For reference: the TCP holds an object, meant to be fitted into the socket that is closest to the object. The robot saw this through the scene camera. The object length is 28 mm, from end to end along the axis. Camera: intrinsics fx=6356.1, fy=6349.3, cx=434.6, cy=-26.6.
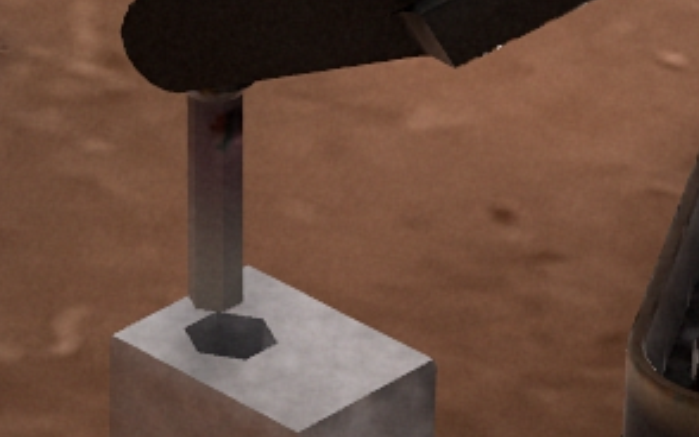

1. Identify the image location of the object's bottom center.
x=215, y=299

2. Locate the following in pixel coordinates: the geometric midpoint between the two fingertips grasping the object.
x=128, y=56

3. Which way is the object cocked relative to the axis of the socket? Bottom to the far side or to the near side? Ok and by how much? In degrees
2.1 deg to the near side

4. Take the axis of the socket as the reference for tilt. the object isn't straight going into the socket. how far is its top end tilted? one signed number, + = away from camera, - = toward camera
+2.1°

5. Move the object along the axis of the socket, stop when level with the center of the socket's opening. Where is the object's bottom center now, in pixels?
x=215, y=325

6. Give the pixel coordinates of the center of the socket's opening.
x=230, y=335

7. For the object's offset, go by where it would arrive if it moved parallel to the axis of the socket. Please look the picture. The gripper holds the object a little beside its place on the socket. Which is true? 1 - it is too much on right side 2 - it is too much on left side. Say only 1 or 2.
2

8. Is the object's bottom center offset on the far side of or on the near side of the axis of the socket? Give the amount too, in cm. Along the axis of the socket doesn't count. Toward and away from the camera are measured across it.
0.2 cm to the far side

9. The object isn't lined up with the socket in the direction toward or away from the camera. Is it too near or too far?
Too far

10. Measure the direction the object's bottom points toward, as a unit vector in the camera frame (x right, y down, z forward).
[-0.01, 0.90, 0.44]

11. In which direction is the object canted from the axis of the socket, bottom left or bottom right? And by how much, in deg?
1.3 deg right

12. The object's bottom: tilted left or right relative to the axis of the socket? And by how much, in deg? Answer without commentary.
1.3 deg right
